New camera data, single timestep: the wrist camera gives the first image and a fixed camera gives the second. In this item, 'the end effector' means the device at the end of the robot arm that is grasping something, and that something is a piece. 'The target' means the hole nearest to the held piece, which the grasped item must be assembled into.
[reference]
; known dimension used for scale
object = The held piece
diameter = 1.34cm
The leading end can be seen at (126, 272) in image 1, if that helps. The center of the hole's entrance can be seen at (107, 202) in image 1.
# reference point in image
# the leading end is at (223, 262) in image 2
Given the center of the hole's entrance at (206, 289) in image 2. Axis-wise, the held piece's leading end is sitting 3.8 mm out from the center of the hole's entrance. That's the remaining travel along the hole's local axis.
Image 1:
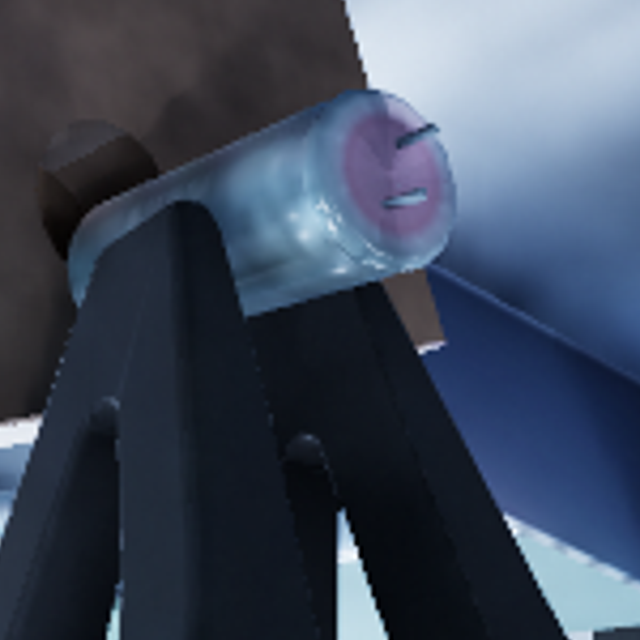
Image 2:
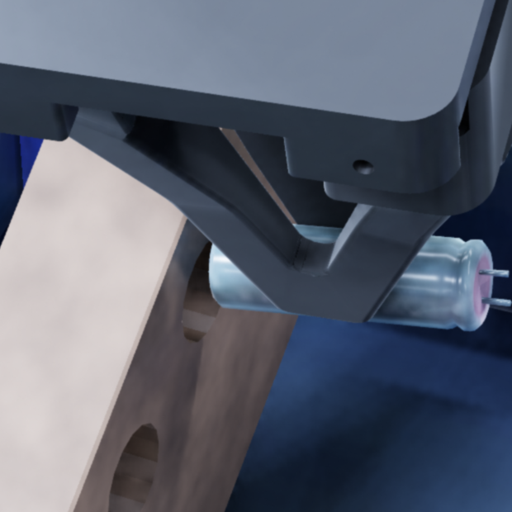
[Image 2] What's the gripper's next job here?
Tilt the piece's tail end 10 deg down in the image, pivoting on its leading end. Move the piece 5 mm down in the image and 7 mm away from the camera. Then guide it straight in.
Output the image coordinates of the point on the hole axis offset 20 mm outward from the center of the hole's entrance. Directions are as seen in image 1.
(237, 140)
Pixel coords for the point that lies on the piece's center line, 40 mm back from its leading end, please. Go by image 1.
(388, 175)
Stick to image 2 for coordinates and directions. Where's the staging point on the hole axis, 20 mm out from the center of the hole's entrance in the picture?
(326, 323)
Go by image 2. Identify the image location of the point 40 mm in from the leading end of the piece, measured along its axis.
(478, 285)
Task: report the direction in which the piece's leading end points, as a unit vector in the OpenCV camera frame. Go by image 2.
[-0.95, -0.10, 0.30]
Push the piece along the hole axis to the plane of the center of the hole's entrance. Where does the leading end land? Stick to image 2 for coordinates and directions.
(200, 256)
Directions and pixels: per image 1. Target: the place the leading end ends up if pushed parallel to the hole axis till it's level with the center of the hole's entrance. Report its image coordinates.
(102, 282)
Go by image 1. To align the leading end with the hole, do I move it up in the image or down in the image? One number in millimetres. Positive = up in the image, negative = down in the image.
7
